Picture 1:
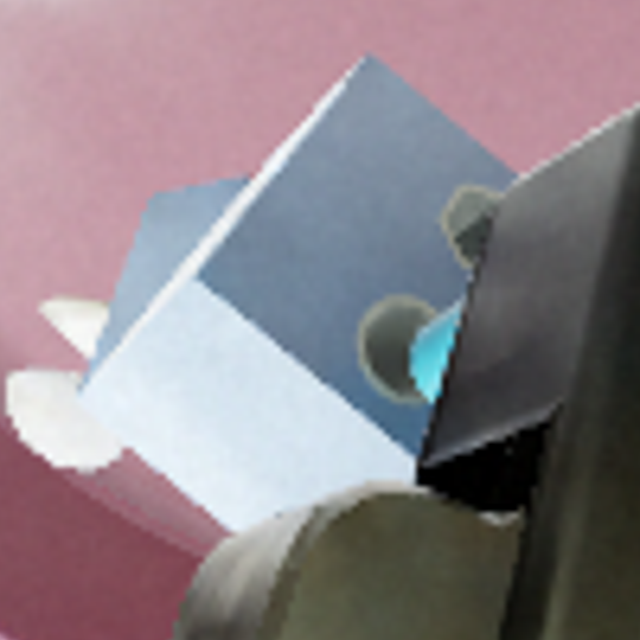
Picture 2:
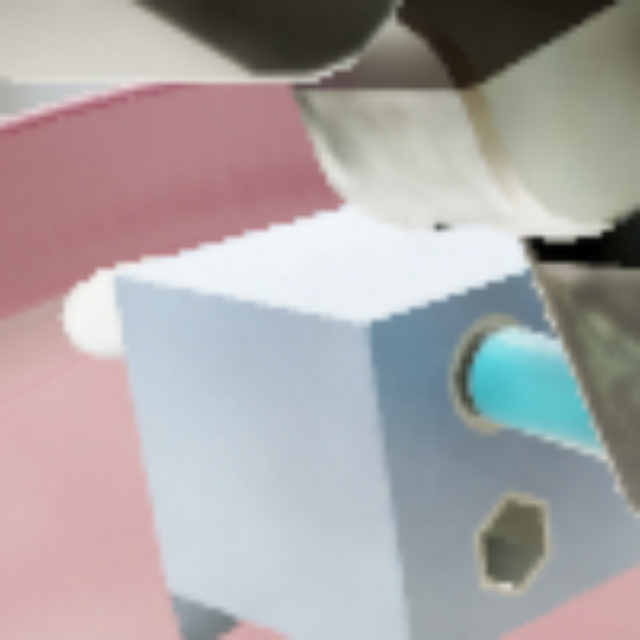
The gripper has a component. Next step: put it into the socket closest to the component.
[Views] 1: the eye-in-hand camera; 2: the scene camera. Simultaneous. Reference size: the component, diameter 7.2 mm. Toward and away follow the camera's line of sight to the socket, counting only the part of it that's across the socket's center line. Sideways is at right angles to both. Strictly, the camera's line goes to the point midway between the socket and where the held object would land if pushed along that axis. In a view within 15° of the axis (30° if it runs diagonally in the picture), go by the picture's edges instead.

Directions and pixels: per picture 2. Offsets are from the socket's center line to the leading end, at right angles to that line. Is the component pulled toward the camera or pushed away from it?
pulled
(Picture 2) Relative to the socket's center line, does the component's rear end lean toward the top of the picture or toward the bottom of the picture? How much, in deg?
4° down
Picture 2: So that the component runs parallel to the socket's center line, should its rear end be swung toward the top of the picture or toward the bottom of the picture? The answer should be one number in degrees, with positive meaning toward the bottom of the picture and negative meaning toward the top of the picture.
-4
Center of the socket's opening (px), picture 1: (407,349)
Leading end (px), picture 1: (443,368)
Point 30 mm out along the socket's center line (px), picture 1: (588,212)
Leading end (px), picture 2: (499,373)
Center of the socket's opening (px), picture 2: (494,373)
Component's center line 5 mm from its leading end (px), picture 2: (544,387)
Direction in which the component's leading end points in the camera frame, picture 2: [-0.72, -0.22, 0.66]
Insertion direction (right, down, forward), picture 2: [-0.74, -0.15, 0.65]
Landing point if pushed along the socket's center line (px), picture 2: (466,366)
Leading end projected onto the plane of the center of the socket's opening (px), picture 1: (423,382)
